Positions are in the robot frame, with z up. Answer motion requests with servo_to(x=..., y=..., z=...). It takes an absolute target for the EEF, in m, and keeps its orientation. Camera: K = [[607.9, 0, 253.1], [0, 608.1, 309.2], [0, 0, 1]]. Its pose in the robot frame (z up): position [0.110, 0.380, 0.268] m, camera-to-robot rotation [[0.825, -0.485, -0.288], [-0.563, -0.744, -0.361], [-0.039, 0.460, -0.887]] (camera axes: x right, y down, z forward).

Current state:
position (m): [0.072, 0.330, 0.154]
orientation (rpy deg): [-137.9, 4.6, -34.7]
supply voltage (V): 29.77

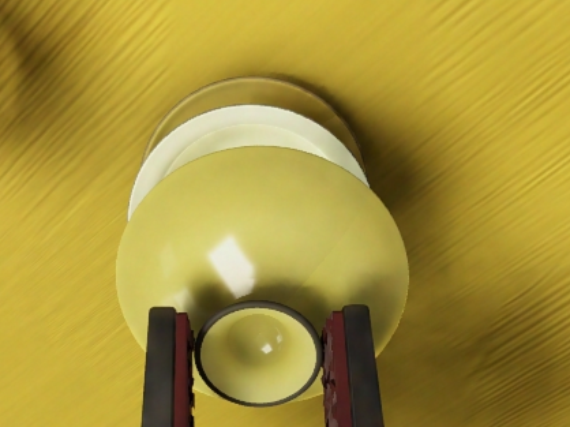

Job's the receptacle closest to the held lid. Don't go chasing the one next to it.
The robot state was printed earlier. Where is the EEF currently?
[0.072, 0.330, 0.154]
